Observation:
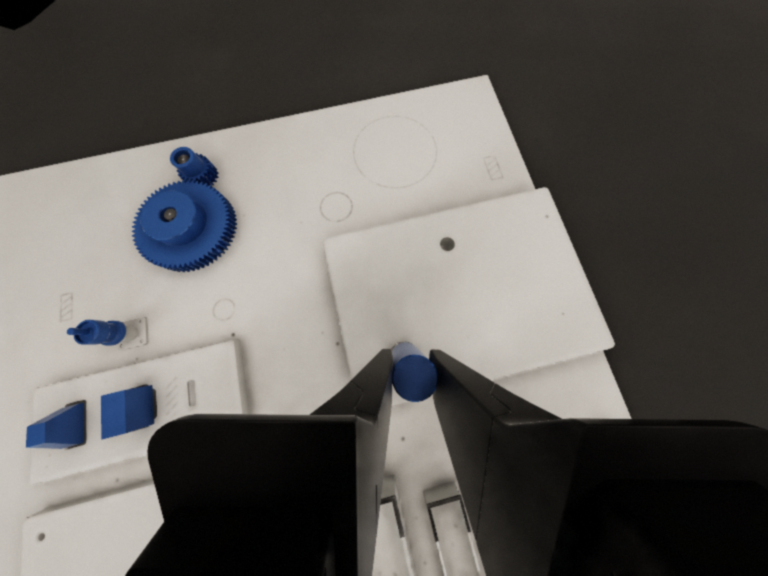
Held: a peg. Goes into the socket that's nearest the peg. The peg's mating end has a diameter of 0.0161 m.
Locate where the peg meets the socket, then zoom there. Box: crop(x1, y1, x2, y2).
crop(350, 300, 450, 400)
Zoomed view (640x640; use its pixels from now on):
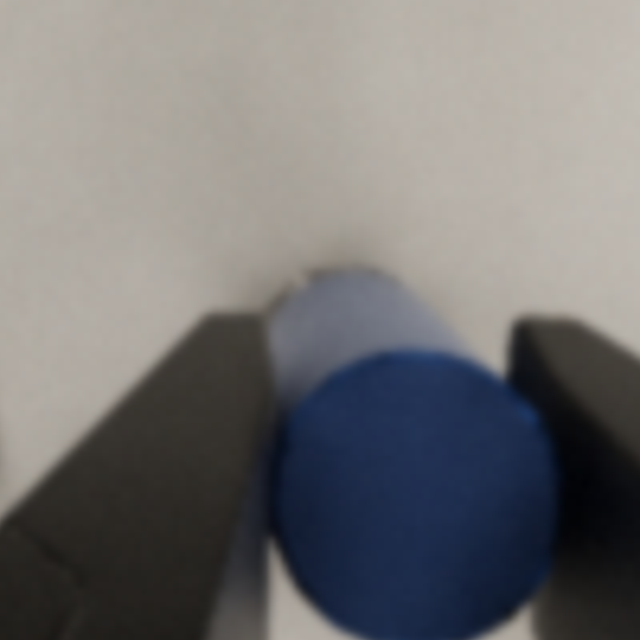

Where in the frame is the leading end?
[354, 366]

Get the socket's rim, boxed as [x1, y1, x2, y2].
[253, 264, 442, 460]

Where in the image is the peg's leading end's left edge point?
[259, 366]

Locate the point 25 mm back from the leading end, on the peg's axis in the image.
[378, 418]

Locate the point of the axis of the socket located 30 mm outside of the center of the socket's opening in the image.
[378, 380]

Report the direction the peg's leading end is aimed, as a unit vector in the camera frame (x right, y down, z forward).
[0.02, 0.12, 0.99]

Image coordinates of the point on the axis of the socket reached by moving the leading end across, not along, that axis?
[354, 365]

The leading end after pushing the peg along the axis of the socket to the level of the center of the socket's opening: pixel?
[348, 362]

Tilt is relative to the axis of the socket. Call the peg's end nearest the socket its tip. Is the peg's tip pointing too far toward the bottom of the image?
No
